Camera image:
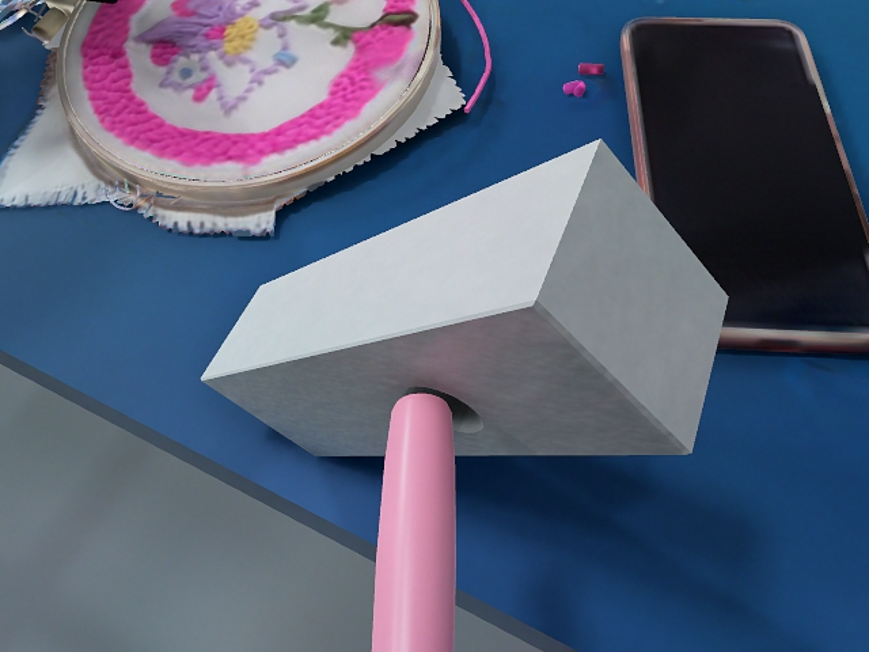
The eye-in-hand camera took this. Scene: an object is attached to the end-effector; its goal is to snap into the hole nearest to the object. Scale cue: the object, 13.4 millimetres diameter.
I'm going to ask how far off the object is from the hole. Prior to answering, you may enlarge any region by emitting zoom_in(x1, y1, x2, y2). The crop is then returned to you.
zoom_in(210, 260, 590, 640)
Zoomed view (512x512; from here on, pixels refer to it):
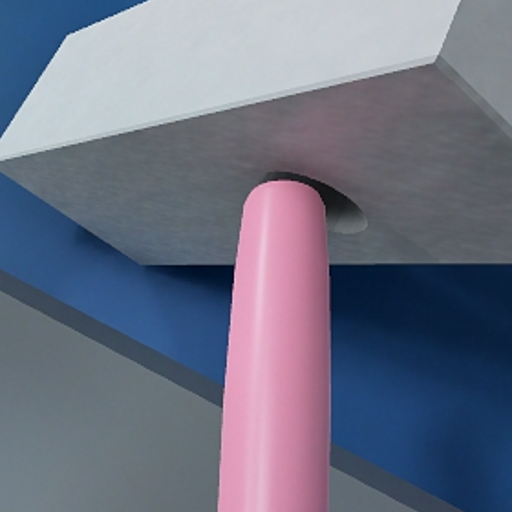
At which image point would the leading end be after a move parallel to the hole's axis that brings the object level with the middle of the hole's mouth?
(295, 176)
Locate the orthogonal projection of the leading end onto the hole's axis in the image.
(302, 225)
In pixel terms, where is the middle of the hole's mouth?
(312, 203)
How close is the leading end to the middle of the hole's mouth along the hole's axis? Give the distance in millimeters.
4 mm
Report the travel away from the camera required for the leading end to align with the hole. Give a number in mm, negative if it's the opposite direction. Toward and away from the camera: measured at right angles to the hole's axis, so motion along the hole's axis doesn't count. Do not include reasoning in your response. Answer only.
7
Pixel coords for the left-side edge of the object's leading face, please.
(245, 194)
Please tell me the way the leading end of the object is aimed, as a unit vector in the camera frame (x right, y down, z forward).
[0.02, -0.79, 0.61]
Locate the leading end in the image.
(284, 199)
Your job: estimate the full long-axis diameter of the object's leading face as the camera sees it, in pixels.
80 px
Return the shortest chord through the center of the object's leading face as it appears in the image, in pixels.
41 px
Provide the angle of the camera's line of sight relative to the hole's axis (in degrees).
68.2 degrees
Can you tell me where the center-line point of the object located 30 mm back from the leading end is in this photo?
(277, 404)
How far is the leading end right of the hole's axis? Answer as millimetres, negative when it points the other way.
-4
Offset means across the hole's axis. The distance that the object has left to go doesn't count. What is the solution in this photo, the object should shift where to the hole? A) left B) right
B
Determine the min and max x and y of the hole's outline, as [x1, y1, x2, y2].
[258, 170, 367, 233]
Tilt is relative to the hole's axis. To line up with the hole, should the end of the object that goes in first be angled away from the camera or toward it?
toward
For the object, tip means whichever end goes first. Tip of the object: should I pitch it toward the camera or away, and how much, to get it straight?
Toward, 11.3°
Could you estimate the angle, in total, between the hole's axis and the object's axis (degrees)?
22.4 degrees
